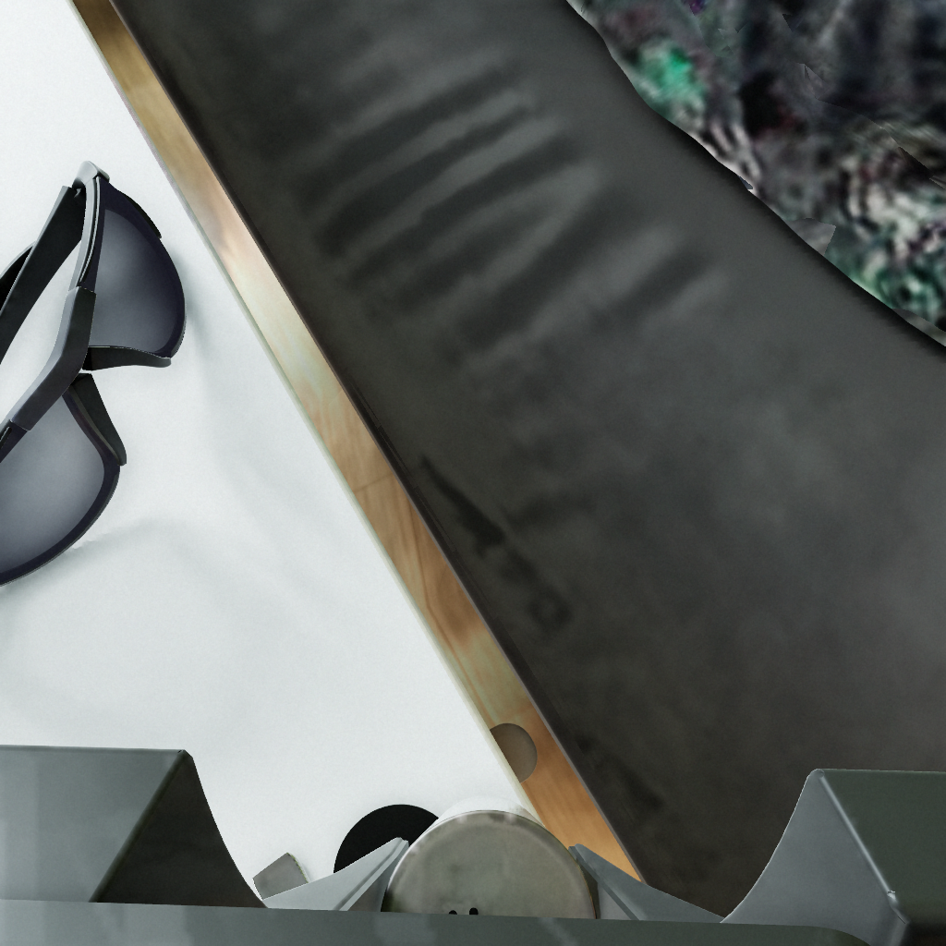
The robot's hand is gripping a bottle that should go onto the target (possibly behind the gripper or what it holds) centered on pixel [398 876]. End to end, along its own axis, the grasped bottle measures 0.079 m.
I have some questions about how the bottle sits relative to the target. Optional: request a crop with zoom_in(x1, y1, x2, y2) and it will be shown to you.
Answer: zoom_in(180, 356, 770, 946)
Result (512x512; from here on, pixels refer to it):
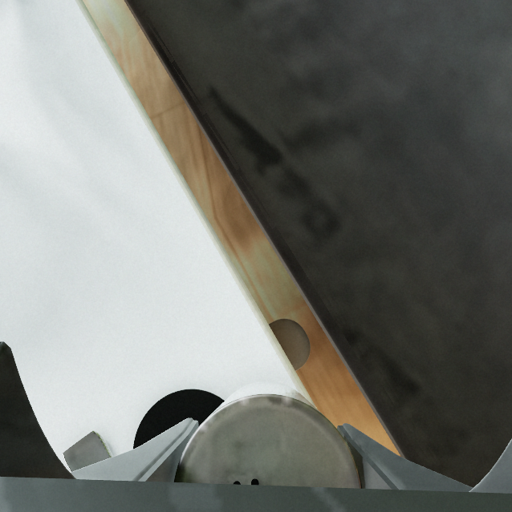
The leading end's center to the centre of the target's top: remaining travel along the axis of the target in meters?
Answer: Unclear from nearly end-on: probably 0.000 to 0.008 m. A look from the side would settle it.
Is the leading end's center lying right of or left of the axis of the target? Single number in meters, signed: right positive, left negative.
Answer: 0.022
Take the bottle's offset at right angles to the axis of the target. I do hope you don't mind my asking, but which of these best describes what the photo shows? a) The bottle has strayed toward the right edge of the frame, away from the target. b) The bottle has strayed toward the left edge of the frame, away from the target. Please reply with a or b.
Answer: a
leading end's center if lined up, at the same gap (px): [188, 454]
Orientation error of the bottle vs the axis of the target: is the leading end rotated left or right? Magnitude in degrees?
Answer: 1° left
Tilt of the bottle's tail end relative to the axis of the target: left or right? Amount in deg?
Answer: 1° right
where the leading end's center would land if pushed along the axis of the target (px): [267, 441]
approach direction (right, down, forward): [0.03, 0.30, 0.95]
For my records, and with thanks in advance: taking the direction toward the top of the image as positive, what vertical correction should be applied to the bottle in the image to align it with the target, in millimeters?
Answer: -3 mm
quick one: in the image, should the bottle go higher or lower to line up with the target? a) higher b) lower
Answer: b
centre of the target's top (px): [190, 451]
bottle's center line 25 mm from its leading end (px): [266, 455]
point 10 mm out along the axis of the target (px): [185, 459]
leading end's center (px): [266, 443]
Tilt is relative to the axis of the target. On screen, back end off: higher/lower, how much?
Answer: Higher, 4°
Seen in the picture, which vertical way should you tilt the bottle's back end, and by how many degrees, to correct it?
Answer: Down, 4°
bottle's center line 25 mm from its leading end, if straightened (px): [265, 464]
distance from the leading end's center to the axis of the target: 0.022 m
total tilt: 4°
